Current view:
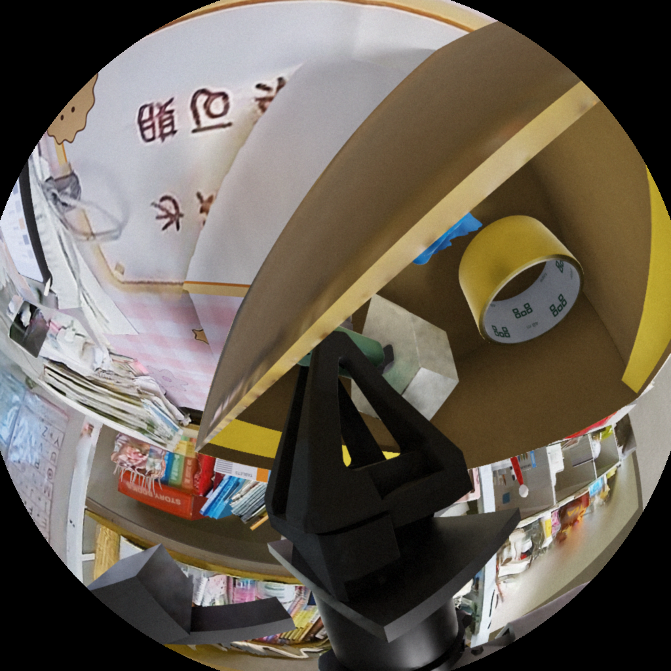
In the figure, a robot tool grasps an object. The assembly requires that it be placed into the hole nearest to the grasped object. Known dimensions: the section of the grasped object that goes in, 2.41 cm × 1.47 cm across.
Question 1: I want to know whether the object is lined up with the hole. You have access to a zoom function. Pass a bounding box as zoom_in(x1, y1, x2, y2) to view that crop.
zoom_in(330, 300, 430, 400)
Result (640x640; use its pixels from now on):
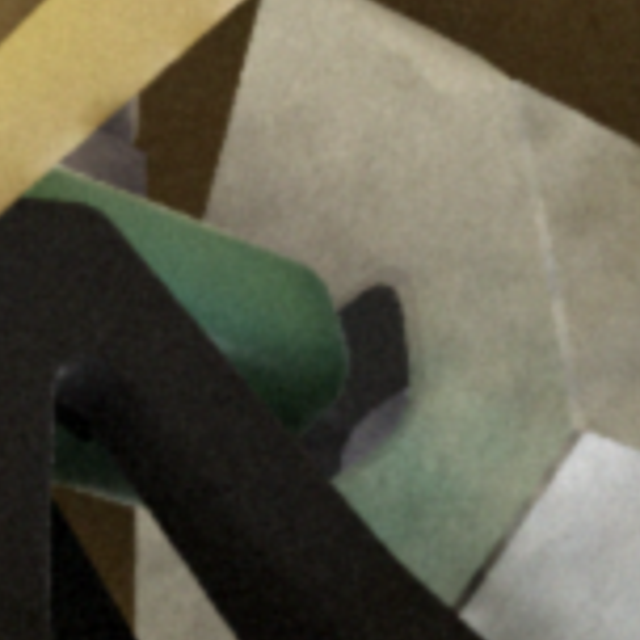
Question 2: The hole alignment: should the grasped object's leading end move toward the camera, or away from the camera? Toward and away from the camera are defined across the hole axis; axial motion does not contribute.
toward
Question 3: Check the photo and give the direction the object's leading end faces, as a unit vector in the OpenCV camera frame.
[0.87, 0.32, 0.37]
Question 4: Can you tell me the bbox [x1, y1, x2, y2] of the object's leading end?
[211, 294, 361, 518]
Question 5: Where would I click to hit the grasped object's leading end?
[282, 408]
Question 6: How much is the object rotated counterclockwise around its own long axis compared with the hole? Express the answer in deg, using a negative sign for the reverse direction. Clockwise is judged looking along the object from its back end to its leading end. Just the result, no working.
+12
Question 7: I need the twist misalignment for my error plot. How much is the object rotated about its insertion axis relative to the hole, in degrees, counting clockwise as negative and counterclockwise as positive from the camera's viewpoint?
12°
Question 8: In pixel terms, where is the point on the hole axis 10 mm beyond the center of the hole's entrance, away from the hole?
[218, 376]
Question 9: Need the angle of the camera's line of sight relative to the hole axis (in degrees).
56°
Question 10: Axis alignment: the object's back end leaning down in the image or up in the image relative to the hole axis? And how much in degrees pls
0°
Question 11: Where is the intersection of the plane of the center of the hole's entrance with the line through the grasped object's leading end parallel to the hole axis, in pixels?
[300, 414]
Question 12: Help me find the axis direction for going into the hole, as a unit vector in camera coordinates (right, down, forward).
[0.87, 0.33, 0.37]
